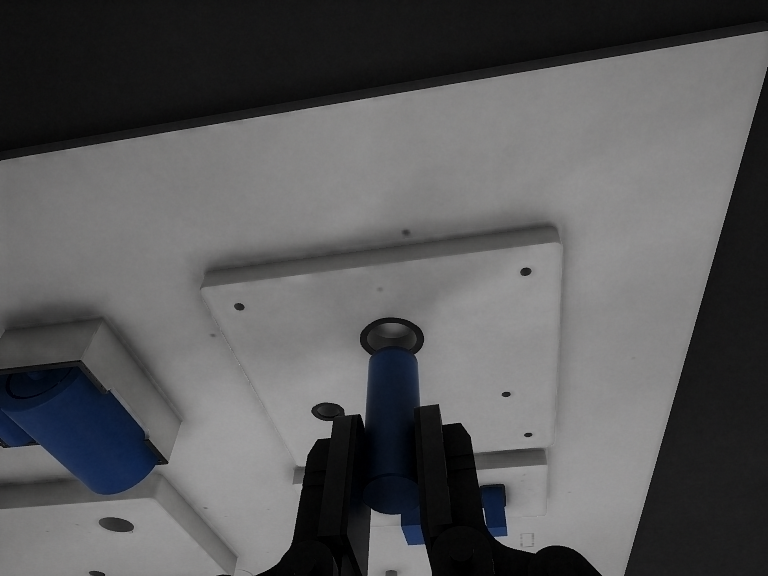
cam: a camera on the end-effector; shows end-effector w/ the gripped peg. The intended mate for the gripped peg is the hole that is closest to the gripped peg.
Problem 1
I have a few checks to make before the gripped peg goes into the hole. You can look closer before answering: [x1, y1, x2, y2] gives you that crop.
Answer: [240, 250, 550, 560]
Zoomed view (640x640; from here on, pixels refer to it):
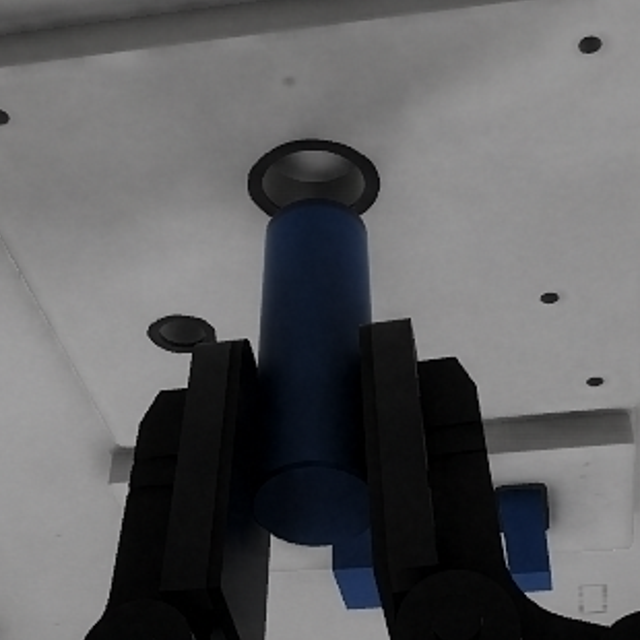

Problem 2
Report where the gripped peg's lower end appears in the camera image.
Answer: (316, 235)

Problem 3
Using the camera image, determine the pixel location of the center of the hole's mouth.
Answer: (313, 185)

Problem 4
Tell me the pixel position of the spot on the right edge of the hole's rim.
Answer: (365, 185)

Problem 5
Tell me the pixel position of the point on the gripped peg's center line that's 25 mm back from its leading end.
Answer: (315, 353)

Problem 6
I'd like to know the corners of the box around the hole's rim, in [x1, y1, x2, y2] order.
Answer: [262, 150, 364, 218]

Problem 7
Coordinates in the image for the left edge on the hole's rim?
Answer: (262, 185)

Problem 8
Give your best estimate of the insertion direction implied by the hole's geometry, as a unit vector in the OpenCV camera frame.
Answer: [0.01, -0.69, 0.73]

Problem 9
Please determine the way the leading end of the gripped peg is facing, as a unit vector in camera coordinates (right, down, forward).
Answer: [0.02, -0.54, 0.84]

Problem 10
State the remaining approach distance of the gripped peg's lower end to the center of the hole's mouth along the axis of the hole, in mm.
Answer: 10.9 mm

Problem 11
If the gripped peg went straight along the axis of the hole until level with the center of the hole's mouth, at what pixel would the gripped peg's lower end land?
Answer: (316, 183)

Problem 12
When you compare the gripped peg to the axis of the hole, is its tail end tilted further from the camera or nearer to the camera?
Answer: Nearer

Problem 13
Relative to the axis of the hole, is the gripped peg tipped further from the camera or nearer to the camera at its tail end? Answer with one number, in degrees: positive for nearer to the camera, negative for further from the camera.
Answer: 11

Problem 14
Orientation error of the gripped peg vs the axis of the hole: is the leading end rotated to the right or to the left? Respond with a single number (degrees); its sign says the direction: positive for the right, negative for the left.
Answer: 0

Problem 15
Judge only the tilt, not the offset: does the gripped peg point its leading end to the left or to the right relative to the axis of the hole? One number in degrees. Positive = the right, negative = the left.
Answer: 0

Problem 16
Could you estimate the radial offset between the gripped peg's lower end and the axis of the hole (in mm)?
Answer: 0.7
